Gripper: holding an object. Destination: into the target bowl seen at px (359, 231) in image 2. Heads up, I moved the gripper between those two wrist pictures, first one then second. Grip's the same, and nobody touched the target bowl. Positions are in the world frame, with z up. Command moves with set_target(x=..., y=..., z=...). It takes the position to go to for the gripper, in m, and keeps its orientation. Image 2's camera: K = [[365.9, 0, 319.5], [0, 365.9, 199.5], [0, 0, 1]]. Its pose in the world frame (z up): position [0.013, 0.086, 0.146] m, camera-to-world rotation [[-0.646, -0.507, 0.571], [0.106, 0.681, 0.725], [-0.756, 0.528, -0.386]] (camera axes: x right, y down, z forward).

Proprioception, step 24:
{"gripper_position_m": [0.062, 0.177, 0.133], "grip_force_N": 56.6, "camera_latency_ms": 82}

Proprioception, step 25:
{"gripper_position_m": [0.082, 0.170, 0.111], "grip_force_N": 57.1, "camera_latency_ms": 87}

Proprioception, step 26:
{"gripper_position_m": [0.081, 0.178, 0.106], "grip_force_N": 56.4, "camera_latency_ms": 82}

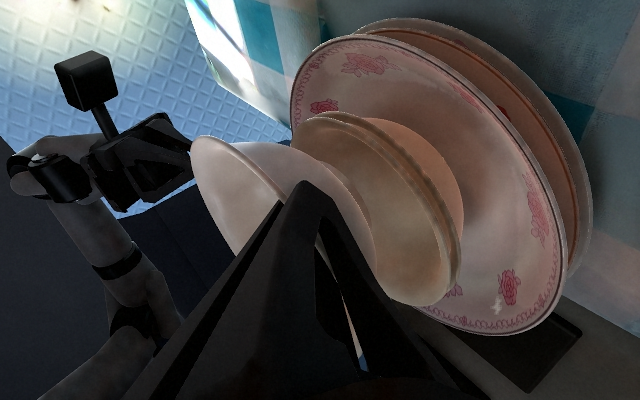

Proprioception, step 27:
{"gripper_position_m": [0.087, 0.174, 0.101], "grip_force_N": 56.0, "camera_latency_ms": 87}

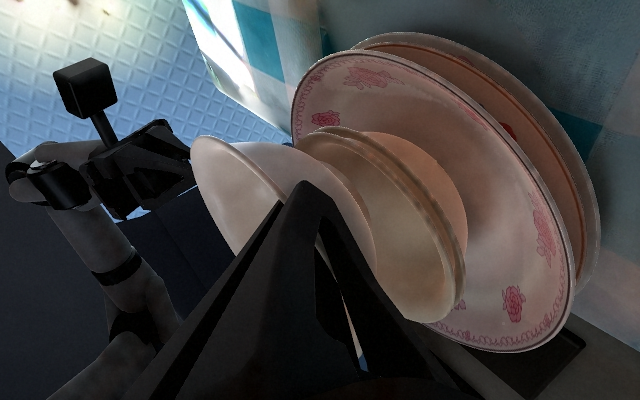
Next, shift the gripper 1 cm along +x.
set_target(x=0.097, y=0.174, z=0.101)

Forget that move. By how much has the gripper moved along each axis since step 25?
[0.005, 0.004, -0.010]

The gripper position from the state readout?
[0.087, 0.174, 0.101]

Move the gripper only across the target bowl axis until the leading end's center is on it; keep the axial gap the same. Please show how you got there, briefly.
Now at [0.087, 0.174, 0.101]
Move by [-0.010, 0.019, 0.000]
x: 0.087 - 0.010 = 0.077
y: 0.174 + 0.019 = 0.193
z: 0.101 + 0.000 = 0.101
Answer: set_target(x=0.077, y=0.193, z=0.101)
